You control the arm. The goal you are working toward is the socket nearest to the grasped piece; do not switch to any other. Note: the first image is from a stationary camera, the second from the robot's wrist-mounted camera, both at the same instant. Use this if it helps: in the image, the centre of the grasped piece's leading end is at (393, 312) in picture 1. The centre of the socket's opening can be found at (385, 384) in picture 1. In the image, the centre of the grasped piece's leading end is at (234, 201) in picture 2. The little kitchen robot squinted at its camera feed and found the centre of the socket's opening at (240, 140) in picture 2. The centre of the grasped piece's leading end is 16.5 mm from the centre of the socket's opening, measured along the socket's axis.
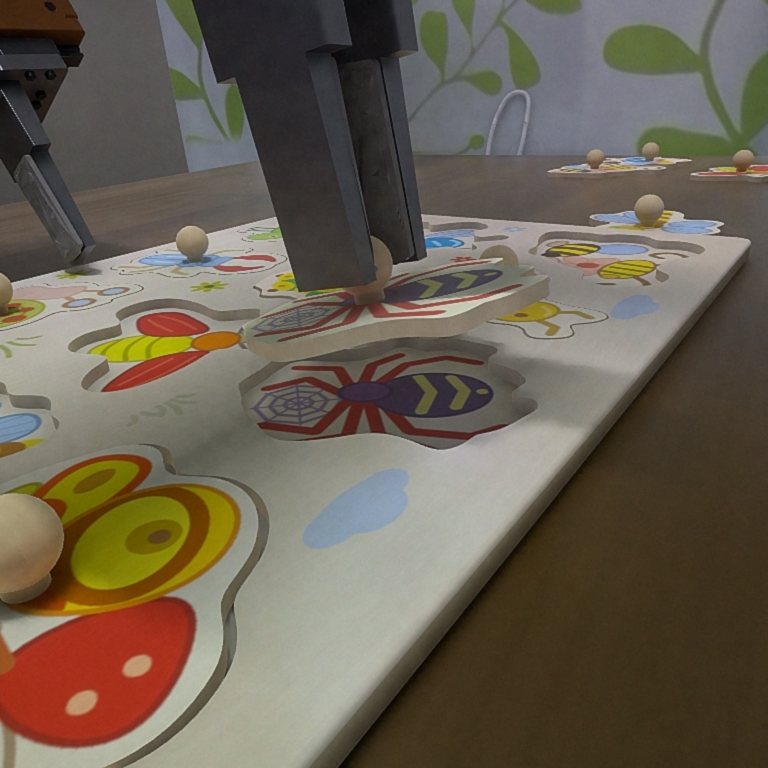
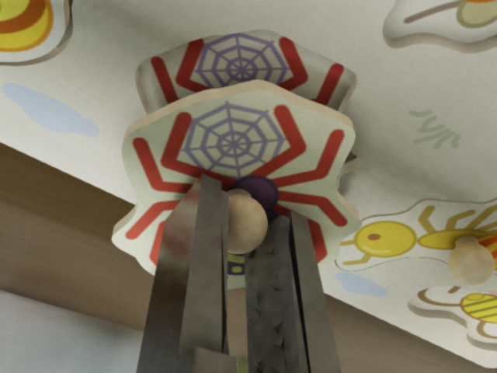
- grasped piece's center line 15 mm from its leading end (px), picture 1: (377, 241)
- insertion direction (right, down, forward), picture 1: [0.05, 0.91, 0.41]
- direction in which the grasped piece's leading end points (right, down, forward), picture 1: [0.21, 0.93, 0.31]
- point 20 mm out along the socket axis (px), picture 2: (232, 207)
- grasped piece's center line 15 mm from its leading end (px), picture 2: (235, 251)
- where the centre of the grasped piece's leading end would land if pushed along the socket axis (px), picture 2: (240, 146)
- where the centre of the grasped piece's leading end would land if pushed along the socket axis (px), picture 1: (396, 383)

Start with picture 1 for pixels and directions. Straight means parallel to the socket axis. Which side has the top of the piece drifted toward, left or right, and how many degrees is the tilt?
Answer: Left, 9°

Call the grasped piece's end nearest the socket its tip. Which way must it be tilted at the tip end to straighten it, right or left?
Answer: left

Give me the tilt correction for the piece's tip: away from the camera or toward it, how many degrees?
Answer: Away from the camera, 6°

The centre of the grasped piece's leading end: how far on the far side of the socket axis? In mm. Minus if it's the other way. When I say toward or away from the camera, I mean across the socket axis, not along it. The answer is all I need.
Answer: 0.3

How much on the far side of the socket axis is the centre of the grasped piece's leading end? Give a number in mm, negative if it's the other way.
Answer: 0.3

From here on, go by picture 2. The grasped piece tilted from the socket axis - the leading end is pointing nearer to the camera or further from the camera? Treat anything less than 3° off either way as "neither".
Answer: further

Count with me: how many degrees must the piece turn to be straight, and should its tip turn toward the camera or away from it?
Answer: 10 degrees, toward the camera.
